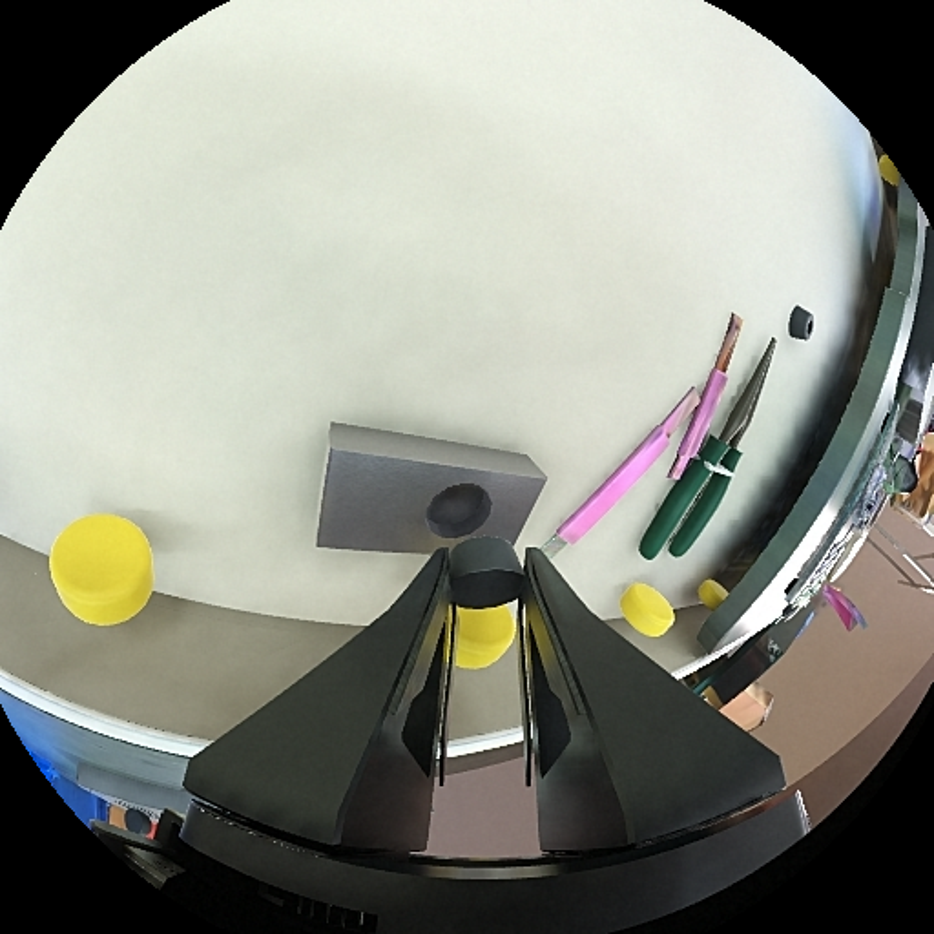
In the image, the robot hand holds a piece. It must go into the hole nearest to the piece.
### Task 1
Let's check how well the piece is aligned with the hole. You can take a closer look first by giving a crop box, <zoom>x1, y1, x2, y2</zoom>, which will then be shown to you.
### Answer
<zoom>360, 470, 550, 660</zoom>
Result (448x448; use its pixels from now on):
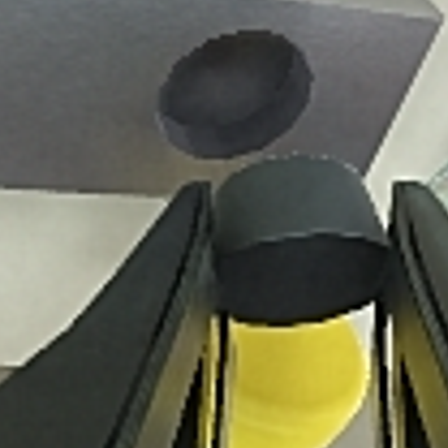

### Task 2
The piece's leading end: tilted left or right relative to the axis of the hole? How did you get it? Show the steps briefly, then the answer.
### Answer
Leading end at (286, 195)
10 mm back along its center line: (296, 270)
If it were straight, that would be at (318, 257)
The difference has a component of 25.4 px left
At about 9.16 px/mm, that's 25.4 / 9.16 = 2.8 mm
Its tail end leans asin(2.8 / 10) = 16° that way, so its leading end points right
Answer: Right
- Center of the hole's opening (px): (236, 98)
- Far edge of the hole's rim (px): (262, 149)
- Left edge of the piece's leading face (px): (209, 213)
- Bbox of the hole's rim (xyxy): [157, 30, 312, 159]
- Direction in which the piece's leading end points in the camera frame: [-0.09, -0.69, 0.72]

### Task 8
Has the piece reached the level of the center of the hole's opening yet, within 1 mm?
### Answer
No
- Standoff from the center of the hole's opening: 19.2 mm
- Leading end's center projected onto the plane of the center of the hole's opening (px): (236, 96)
